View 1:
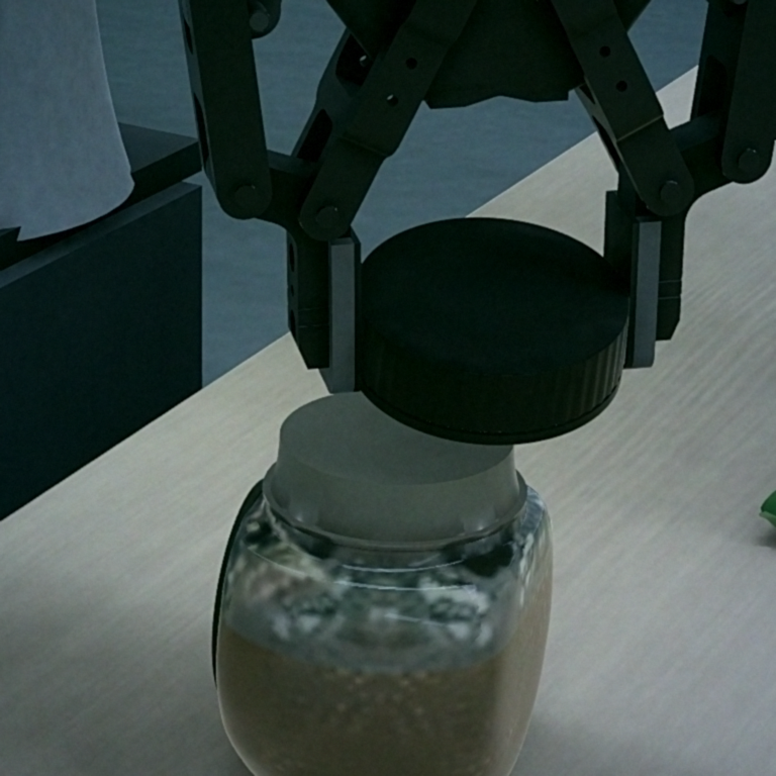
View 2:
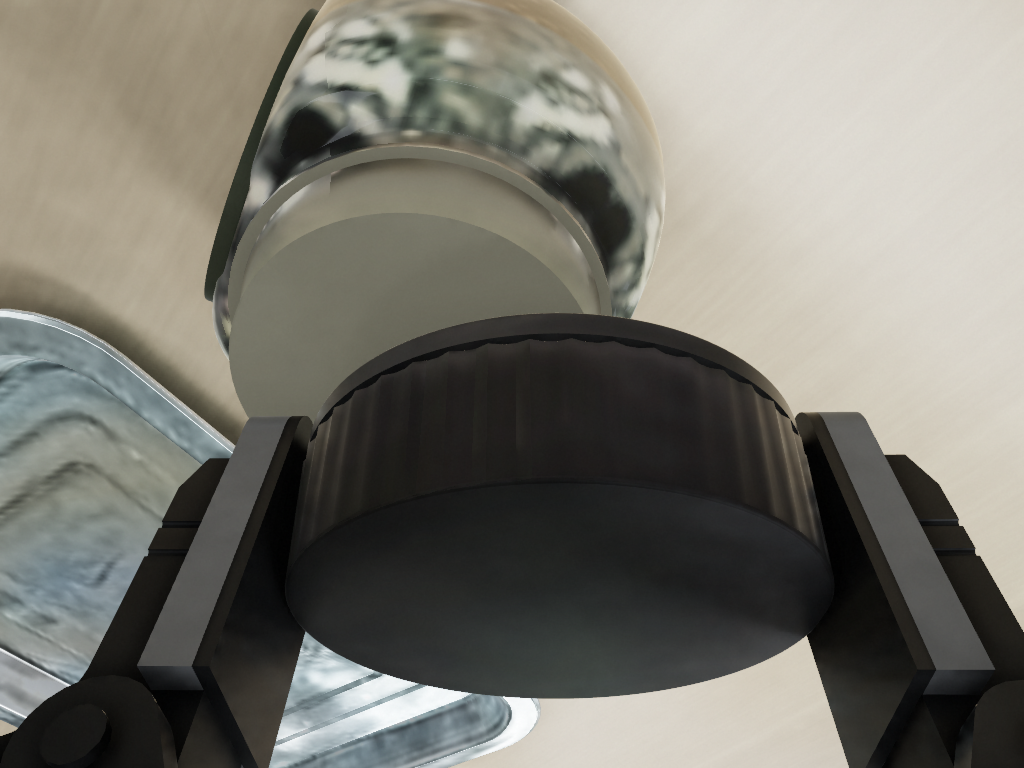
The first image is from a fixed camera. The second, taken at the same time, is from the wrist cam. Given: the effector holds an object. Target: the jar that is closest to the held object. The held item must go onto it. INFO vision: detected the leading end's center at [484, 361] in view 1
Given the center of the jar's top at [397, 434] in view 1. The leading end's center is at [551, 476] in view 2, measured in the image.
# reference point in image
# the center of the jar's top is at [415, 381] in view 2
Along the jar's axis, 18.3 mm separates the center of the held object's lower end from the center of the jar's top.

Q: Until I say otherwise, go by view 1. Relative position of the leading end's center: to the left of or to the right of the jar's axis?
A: Right

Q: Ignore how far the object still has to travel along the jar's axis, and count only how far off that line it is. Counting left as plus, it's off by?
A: -19.6 mm

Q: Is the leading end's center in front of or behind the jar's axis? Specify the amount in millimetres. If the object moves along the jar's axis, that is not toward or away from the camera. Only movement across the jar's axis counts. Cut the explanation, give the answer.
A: Behind, 2.3 mm

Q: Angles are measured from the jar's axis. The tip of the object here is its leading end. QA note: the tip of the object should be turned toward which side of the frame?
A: Right

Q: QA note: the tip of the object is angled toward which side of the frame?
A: Left

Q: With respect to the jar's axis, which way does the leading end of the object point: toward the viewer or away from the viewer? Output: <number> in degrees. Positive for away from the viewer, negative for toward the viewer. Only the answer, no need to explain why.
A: 14

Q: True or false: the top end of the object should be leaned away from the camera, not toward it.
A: True

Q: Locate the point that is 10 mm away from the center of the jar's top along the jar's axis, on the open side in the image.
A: [398, 395]

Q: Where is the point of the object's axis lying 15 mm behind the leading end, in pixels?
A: [489, 308]

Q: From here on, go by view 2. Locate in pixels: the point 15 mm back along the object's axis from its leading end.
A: [553, 582]

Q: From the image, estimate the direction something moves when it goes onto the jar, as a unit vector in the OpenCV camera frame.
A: [0.00, -0.61, 0.79]

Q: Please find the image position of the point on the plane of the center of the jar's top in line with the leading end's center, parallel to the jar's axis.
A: [545, 391]

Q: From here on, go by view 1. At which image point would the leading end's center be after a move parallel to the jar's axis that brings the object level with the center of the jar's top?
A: [481, 433]
